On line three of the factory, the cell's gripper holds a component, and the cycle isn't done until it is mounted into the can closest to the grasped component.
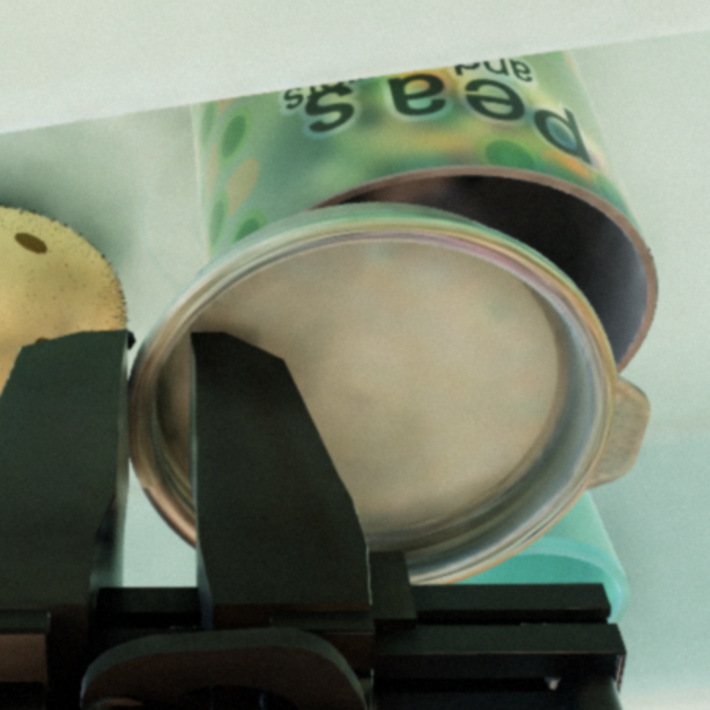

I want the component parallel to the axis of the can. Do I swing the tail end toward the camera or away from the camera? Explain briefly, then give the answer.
Leading end at (361, 380)
10 mm back along its center line: (371, 429)
If it were straight, that would be at (372, 440)
The difference has a component of 9.6 px toward the camera
At about 4.58 px/mm, that's 9.6 / 4.58 = 2.1 mm
Its tail end leans asin(2.1 / 10) = 12° that way, so its leading end points away from the camera
Answer: Away
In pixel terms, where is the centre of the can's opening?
(433, 329)
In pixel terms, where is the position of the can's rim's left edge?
(227, 367)
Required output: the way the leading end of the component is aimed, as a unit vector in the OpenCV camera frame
[0.00, -0.50, 0.87]
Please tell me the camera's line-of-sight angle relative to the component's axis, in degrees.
40°
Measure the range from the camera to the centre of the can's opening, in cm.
22.1 cm
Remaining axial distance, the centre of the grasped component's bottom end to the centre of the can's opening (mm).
8.7 mm
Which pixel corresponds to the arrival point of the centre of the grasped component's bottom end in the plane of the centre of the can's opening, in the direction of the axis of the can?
(353, 331)
